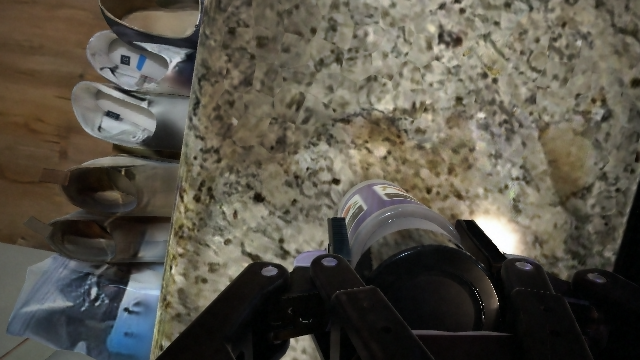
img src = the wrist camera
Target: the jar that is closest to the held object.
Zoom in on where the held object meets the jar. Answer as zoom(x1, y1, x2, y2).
zoom(320, 150, 530, 360)
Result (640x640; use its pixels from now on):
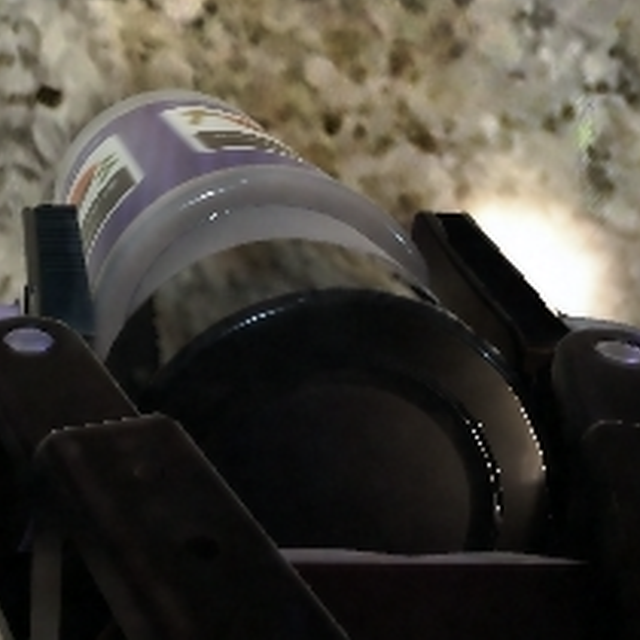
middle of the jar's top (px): (306, 404)
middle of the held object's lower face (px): (283, 427)
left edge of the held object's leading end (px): (90, 428)
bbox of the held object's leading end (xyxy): [90, 238, 475, 610]
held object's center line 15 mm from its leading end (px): (318, 483)
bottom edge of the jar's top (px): (301, 563)
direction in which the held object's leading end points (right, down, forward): [-0.01, -0.11, 0.99]
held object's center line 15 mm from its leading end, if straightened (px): (318, 485)
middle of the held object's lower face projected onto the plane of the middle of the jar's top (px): (282, 425)

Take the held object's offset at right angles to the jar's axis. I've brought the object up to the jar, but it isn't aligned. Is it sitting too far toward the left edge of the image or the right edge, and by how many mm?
The left edge, 2.8 mm

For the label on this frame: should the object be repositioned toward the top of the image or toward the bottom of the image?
Top

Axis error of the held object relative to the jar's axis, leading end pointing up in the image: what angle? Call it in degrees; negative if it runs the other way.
-1
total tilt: 1 degree
